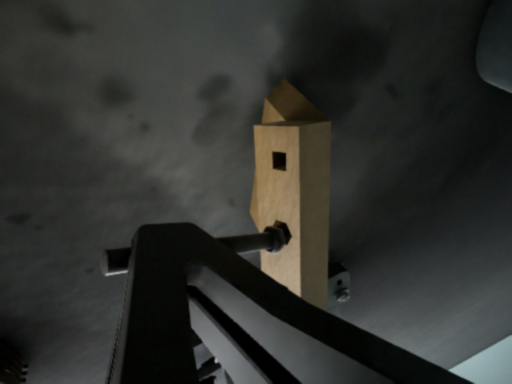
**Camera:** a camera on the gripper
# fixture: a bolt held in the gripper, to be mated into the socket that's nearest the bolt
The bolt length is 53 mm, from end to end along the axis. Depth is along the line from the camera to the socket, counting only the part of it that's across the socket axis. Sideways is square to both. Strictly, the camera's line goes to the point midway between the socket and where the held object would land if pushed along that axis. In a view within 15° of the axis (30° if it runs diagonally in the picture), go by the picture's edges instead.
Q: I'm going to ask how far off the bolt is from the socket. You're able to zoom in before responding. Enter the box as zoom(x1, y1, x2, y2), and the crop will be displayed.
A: zoom(200, 180, 350, 330)
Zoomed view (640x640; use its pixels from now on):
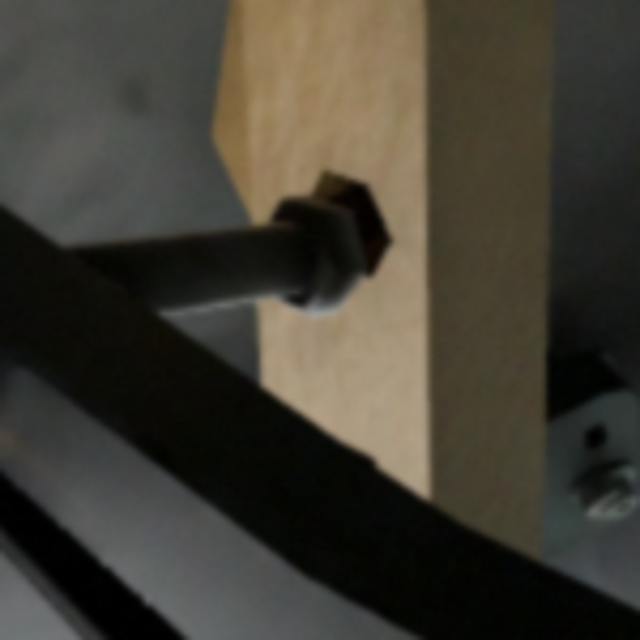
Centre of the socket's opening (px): (347, 224)
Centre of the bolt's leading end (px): (328, 252)
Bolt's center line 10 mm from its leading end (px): (233, 265)
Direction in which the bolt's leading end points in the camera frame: [0.74, 0.02, 0.68]
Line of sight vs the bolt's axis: 44°
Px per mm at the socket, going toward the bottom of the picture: 11.3
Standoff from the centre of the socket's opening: 11.5 mm
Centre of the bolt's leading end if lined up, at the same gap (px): (255, 269)
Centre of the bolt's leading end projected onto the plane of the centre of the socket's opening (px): (420, 205)
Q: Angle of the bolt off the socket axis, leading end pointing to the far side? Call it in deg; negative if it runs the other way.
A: 7
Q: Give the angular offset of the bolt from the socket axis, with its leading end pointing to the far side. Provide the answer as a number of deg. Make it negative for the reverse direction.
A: 7
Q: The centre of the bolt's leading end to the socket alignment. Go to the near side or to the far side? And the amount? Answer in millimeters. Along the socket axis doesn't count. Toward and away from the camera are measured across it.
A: Far side, 9.3 mm
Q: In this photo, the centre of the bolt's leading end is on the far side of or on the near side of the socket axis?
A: Near side
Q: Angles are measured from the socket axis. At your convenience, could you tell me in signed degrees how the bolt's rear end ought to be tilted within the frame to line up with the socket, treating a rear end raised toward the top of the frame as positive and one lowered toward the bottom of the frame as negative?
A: -13°
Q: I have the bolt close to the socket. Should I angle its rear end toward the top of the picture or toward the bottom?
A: Bottom
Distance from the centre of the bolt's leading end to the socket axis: 9.4 mm
